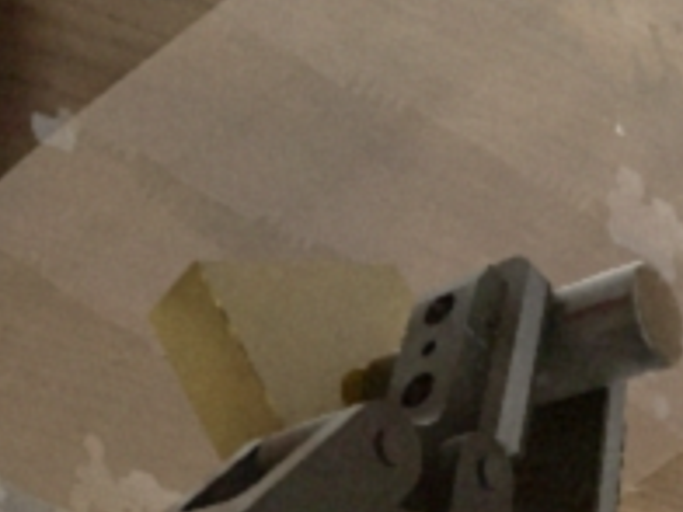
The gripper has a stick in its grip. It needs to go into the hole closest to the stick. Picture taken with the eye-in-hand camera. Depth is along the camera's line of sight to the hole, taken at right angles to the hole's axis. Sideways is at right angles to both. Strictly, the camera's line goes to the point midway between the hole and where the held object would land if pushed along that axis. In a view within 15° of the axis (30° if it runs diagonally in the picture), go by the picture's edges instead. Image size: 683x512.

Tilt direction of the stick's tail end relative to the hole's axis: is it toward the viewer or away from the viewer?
Toward
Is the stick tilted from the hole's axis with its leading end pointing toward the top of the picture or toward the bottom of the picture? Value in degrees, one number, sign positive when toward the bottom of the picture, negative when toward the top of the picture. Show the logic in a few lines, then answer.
Leading end at [390, 399]
50 mm back along its center line: [601, 331]
If it were straight, that would be at [579, 251]
The difference has a component of 75.0 px toward the bottom of the picture
At about 5.78 px/mm, that's 75.0 / 5.78 = 13.0 mm
Its tail end leans asin(13.0 / 50) = 15° that way, so its leading end points toward the top of the picture
So: -15
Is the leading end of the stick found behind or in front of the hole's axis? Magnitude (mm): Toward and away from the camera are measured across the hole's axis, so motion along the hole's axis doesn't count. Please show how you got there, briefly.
Leading end at [390, 399], hole at [378, 409]
Gap along the axis ≈ 4.0 mm
Pushed straight in, it lands at [377, 410]
Its miss has a component of 0.9 px toward the viewer
Scale that way ≈ 2.64 px/mm
Offset = 0.9 / 2.64 = 0.3 mm
So: In front, 0.3 mm
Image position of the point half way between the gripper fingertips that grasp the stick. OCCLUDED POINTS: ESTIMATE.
[529, 354]
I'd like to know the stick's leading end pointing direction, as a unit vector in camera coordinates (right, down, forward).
[-0.74, 0.21, 0.63]
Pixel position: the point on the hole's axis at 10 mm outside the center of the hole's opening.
[411, 383]
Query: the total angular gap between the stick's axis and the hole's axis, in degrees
19 degrees
